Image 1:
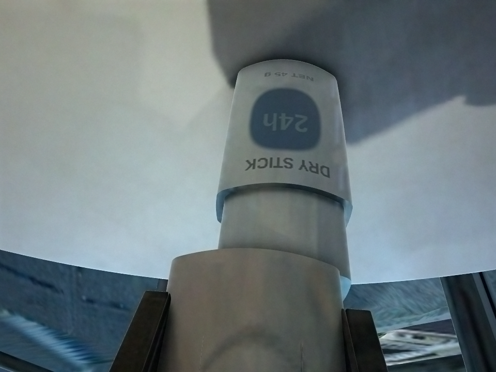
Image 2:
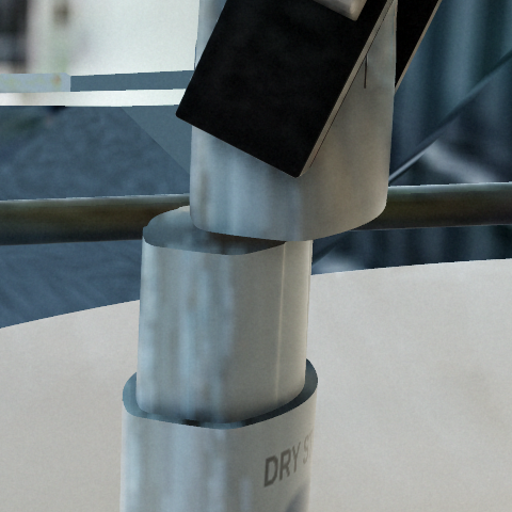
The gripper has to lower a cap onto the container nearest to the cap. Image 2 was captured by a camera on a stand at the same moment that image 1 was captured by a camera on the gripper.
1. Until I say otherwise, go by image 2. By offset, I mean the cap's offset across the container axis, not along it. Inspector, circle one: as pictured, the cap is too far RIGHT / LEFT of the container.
Right

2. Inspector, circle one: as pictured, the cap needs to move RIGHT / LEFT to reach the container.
Left

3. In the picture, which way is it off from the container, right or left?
right

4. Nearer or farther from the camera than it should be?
farther
